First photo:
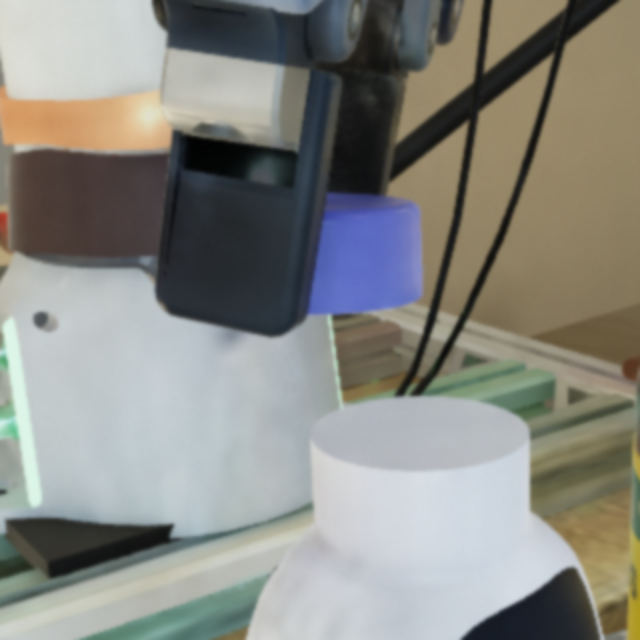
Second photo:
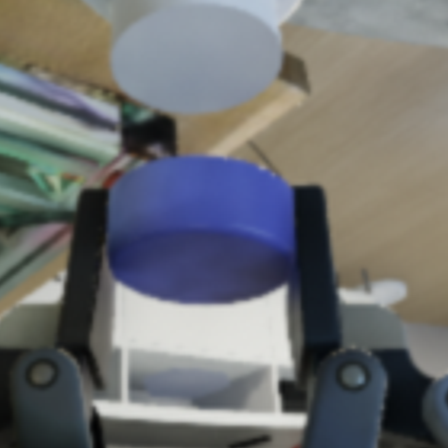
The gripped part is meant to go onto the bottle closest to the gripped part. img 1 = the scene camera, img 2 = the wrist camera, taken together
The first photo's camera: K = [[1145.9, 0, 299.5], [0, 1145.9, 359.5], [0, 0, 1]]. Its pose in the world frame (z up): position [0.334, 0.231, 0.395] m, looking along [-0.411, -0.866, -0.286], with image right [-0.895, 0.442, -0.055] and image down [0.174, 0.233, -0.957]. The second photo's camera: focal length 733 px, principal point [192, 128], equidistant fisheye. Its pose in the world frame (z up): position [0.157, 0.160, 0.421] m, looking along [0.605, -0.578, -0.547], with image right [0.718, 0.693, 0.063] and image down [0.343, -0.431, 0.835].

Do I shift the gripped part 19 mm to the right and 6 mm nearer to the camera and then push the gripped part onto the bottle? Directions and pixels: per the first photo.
Not yet. Swing the gripped part's back end 3° to the left and 4° nearer to the camera, pivoting on its leading end. Then make that move, and guide it straight on.
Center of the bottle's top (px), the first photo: [418, 429]
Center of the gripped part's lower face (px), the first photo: [299, 294]
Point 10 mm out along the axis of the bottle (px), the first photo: [417, 370]
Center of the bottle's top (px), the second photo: [197, 64]
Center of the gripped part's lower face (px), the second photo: [202, 205]
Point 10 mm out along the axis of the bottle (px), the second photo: [200, 104]
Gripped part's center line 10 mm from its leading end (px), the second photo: [201, 248]
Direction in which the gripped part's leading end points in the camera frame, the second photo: [0.02, -0.82, 0.57]
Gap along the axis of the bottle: 22 mm
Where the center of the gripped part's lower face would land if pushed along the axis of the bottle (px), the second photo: [195, 118]
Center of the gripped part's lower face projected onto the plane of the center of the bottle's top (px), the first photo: [306, 421]
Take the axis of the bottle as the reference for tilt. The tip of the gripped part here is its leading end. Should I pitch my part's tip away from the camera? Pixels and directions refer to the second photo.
No.
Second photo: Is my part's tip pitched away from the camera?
Yes.
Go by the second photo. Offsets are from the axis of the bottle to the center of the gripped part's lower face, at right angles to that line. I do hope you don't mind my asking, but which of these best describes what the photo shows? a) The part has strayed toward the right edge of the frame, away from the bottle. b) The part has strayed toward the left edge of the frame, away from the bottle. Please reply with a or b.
b
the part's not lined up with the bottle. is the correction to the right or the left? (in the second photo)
to the right
